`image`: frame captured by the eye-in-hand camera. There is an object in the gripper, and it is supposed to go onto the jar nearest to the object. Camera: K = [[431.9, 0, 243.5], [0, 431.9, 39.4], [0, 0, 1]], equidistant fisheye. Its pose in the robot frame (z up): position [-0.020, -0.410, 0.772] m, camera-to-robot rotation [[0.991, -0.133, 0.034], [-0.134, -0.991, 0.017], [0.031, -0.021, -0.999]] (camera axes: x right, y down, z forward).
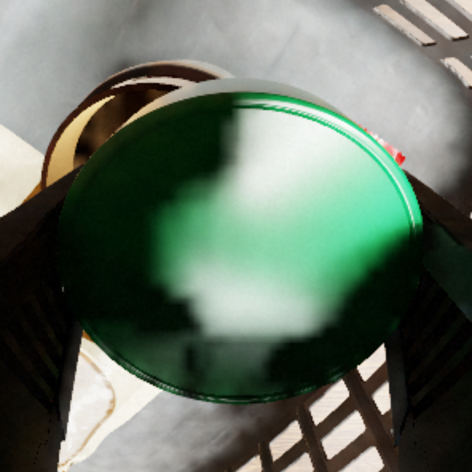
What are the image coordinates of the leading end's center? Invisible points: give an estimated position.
(239, 232)
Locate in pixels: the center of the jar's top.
(154, 205)
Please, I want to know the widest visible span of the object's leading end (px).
303 px
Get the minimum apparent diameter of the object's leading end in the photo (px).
269 px
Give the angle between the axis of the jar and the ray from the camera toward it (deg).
23 deg
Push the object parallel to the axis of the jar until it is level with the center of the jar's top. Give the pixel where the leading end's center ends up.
(238, 214)
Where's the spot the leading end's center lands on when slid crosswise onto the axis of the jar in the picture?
(146, 221)
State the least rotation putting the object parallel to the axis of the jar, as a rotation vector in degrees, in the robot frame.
[-1, 0, 0]
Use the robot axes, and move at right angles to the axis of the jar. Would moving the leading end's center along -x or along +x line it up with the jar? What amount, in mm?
-x, 20 mm
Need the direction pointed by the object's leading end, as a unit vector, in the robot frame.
[0.01, 0.02, -1.00]
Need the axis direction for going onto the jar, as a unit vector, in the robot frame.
[0.00, 0.00, -1.00]
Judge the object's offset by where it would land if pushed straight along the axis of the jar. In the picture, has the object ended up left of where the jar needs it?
No
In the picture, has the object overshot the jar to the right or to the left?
It has overshot to the right.
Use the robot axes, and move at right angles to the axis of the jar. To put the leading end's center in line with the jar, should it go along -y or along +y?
+y
